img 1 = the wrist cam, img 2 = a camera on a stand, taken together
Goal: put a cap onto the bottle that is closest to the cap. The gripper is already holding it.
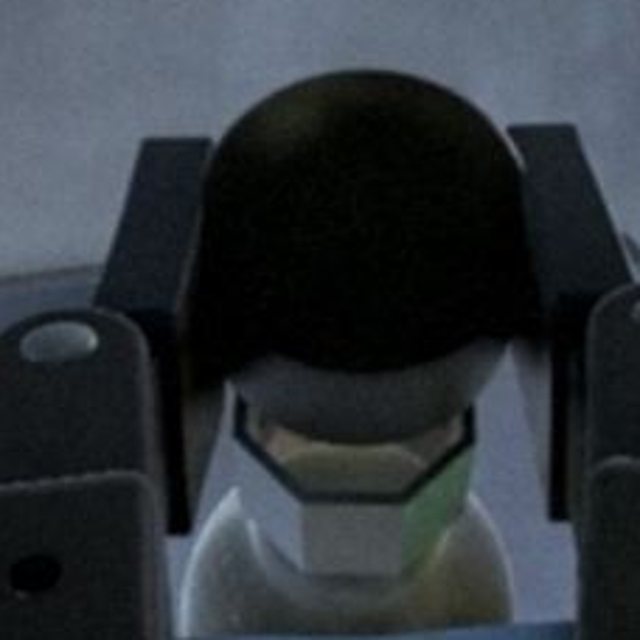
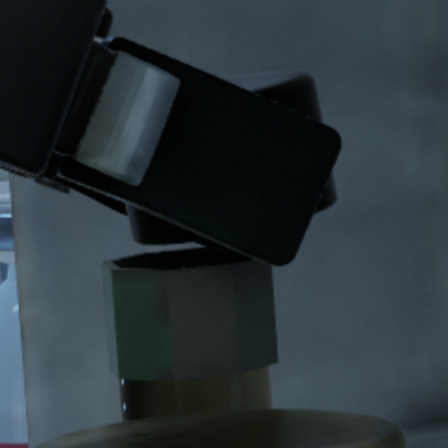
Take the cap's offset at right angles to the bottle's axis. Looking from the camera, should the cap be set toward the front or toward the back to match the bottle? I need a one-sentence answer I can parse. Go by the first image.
It should be set toward the front.

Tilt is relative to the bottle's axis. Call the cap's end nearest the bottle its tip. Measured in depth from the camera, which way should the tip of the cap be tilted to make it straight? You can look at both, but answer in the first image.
Toward the camera

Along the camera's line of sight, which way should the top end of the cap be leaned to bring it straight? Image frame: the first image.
Away from the camera

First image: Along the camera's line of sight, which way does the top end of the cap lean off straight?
Toward the camera
